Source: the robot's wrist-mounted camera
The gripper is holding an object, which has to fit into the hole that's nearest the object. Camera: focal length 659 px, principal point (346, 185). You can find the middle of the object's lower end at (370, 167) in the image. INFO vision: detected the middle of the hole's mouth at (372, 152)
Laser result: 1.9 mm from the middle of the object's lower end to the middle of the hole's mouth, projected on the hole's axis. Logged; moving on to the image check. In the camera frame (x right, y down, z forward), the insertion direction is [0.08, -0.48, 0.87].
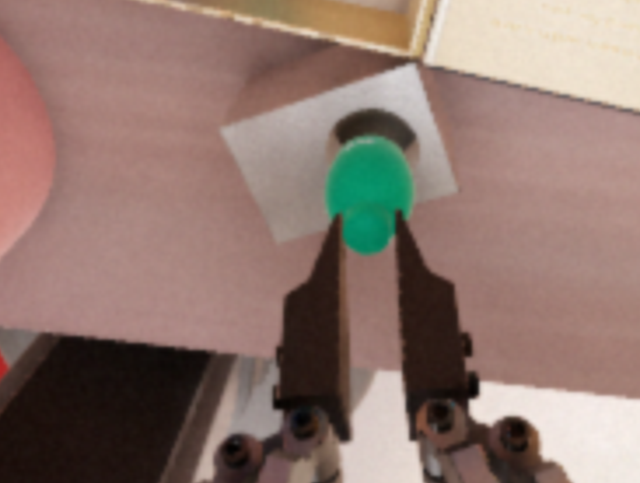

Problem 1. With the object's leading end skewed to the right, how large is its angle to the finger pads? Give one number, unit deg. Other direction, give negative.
3
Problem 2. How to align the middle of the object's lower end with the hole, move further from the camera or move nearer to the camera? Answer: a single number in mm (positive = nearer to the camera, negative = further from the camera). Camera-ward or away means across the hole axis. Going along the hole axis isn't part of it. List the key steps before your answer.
Leading end at (370, 167), hole at (372, 152)
Gap along the axis ≈ 1.9 mm
Pushed straight in, it lands at (371, 164)
Its miss has a component of 11.5 px further from the camera
Scale that way ≈ 2.77 px/mm
Offset = 11.5 / 2.77 = 4.2 mm
=> 4.2
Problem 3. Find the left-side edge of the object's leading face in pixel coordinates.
(334, 163)
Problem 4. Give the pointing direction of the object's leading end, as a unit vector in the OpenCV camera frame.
[0.06, -0.47, 0.88]
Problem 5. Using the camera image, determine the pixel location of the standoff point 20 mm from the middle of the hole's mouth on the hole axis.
(369, 182)
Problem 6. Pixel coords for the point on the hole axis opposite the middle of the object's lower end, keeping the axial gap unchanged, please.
(372, 155)
